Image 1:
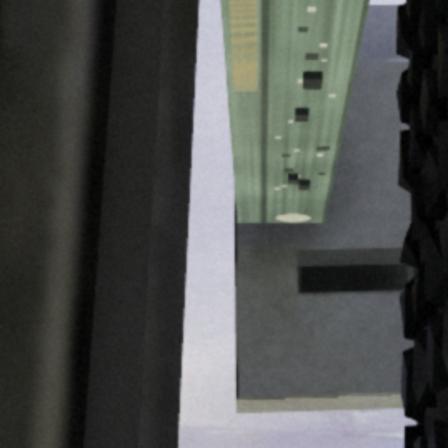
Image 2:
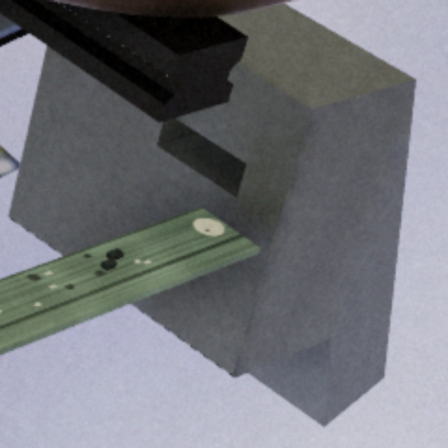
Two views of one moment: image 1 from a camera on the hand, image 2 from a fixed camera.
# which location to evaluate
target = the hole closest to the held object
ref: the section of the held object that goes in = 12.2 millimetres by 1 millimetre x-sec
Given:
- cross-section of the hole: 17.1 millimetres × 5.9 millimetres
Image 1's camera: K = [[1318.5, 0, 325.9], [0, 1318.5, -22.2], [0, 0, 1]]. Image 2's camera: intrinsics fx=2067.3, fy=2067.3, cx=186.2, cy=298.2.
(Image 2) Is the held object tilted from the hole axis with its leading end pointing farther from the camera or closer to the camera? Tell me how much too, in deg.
0 degrees

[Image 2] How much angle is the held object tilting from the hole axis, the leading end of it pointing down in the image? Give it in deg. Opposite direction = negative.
-1

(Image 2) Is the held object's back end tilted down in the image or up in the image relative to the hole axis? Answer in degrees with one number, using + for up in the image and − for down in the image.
-1

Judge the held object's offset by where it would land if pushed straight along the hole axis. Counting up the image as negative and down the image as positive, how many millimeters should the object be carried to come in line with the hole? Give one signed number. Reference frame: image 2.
-12.1 mm

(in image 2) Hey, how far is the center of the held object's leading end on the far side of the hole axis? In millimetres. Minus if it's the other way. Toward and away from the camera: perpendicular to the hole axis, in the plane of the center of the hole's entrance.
-3.5

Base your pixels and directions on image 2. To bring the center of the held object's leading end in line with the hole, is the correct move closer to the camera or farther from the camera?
Farther
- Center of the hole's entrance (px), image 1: [358, 269]
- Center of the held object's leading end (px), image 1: [281, 219]
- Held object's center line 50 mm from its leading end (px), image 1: [287, 111]
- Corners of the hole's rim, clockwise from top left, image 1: [296, 250], [417, 247], [420, 289], [297, 293]
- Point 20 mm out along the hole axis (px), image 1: [371, 242]
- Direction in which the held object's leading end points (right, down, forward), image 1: [-0.05, 0.39, 0.92]
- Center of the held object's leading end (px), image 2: [229, 229]
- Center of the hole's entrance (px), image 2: [201, 154]
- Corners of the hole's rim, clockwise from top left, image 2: [165, 112], [246, 163], [236, 197], [156, 145]
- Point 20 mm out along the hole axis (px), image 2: [111, 180]
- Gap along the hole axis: 2.7 mm
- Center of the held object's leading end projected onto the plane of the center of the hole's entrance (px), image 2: [241, 226]
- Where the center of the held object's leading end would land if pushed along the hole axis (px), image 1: [280, 223]

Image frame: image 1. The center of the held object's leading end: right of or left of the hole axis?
Left
